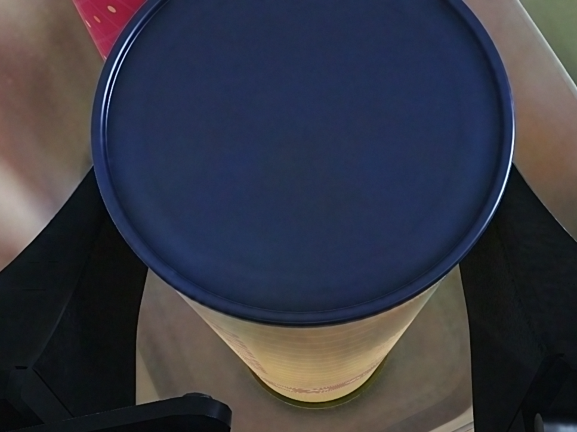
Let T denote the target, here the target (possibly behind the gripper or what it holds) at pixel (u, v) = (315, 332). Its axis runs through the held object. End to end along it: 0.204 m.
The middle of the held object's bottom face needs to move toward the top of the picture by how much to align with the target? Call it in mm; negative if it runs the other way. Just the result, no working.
0

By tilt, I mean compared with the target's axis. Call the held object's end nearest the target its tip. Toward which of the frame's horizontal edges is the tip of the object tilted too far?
Toward the top edge

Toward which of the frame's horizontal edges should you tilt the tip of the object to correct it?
Toward the bottom edge

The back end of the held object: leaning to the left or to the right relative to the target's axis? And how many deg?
1 degree right

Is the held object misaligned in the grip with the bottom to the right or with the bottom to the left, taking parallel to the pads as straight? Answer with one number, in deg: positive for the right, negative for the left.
-1

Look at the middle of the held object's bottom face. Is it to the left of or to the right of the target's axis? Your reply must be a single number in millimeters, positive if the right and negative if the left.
0

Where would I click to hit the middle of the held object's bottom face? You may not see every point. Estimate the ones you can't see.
(314, 328)

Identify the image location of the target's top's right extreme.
(391, 331)

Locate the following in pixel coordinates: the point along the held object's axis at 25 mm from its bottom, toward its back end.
(313, 319)

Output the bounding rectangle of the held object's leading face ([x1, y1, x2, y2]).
[242, 259, 386, 401]

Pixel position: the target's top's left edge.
(240, 333)

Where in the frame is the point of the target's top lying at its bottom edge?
(315, 408)

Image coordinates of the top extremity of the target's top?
(315, 261)

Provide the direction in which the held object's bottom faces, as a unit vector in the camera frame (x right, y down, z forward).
[0.02, 0.23, 0.97]

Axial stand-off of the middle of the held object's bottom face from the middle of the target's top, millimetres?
Unclear from nearly end-on: roughly 2 to 34 mm. A side view would help.

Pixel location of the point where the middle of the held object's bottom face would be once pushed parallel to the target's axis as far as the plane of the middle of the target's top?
(314, 333)

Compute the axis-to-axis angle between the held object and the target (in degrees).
6
